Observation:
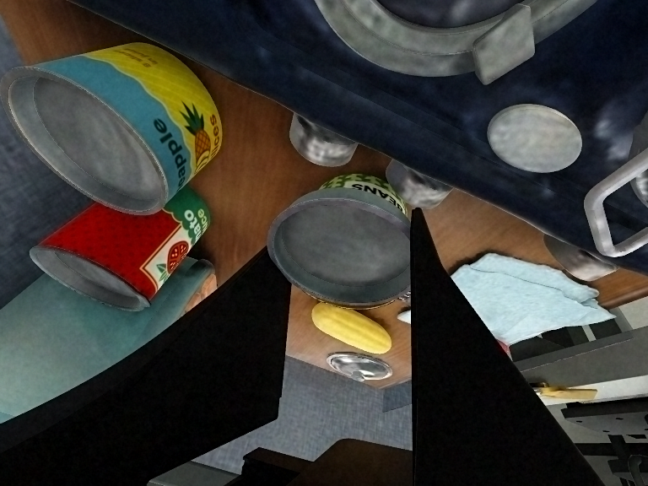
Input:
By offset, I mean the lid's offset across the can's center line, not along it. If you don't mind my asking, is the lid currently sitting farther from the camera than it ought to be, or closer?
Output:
closer
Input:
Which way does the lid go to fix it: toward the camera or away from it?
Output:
Away from the camera, 29.2 mm.
